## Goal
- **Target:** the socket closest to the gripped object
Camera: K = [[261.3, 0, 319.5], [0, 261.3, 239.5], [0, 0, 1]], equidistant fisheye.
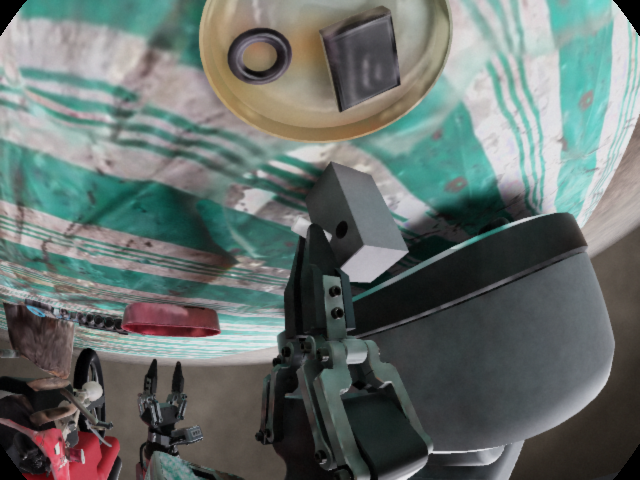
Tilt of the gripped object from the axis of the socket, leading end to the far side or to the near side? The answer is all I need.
near side
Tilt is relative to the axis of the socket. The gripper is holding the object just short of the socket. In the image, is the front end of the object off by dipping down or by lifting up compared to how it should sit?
down
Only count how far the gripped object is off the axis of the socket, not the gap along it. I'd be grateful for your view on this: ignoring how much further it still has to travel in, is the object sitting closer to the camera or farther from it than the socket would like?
farther
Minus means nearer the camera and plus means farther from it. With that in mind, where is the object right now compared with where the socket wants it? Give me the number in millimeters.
+4.0 mm
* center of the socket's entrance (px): (341, 229)
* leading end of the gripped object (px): (327, 241)
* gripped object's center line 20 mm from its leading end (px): (297, 225)
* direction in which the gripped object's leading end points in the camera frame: [0.86, 0.44, 0.25]
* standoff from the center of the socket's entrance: 5.5 mm
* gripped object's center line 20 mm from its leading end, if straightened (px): (296, 237)
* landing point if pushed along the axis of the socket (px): (335, 242)
